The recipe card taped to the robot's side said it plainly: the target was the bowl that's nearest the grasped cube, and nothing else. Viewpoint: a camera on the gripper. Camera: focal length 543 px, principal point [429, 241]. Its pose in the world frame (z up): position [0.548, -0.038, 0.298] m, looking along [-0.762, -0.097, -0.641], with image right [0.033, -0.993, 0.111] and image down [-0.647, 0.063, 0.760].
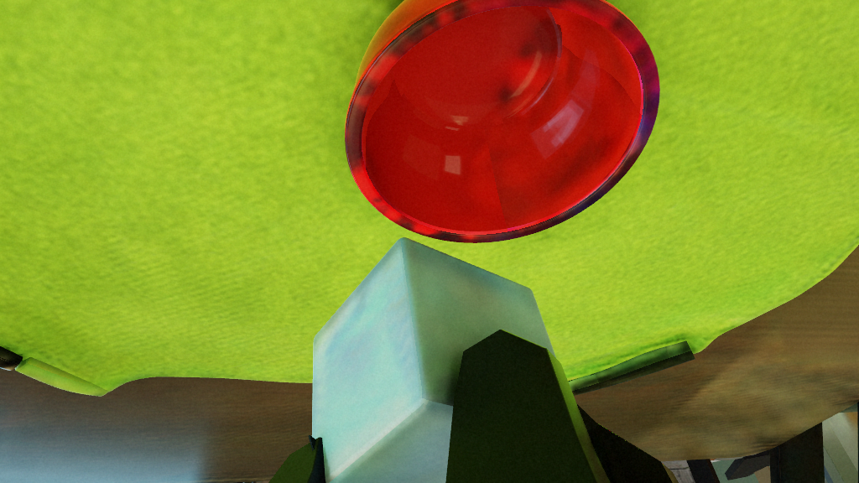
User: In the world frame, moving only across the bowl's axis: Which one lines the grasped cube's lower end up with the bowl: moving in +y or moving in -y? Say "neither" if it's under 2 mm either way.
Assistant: -y
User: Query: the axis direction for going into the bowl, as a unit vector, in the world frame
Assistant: [0.00, 0.00, -1.00]
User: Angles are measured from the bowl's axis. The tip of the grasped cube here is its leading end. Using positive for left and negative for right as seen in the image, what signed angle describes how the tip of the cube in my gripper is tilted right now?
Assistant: 2.5°
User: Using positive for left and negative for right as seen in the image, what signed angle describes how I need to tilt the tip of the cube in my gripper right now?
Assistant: -2.5°
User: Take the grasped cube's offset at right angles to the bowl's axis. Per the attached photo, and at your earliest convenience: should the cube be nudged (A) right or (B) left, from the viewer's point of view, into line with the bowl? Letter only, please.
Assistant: A
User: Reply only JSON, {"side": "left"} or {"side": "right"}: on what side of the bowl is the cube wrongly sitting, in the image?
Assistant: {"side": "left"}
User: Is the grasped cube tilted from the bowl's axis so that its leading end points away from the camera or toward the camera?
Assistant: Away
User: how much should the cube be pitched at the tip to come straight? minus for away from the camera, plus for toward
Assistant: +4.6°
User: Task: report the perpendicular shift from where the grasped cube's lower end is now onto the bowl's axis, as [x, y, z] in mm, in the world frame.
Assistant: [14.8, -14.0, 0.0]
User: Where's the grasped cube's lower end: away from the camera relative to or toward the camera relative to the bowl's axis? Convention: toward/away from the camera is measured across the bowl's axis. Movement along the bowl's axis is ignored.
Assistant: Away
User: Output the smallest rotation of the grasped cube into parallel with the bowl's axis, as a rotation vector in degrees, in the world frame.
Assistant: [-1, -5, 0]
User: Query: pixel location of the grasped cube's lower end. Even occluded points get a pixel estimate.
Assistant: [421, 311]
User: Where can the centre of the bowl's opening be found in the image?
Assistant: [502, 143]
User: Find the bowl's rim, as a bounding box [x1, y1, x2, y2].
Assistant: [362, 7, 643, 235]
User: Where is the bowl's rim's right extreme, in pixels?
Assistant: [643, 113]
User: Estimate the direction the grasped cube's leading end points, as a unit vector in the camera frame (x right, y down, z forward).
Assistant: [-0.14, -0.70, 0.70]
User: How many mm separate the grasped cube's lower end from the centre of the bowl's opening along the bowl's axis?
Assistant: 19.3 mm
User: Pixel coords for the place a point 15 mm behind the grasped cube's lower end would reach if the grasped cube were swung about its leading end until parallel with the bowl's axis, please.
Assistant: [433, 408]
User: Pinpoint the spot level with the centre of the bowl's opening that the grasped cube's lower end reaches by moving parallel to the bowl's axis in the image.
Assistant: [409, 215]
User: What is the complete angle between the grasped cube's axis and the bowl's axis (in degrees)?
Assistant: 5.3°
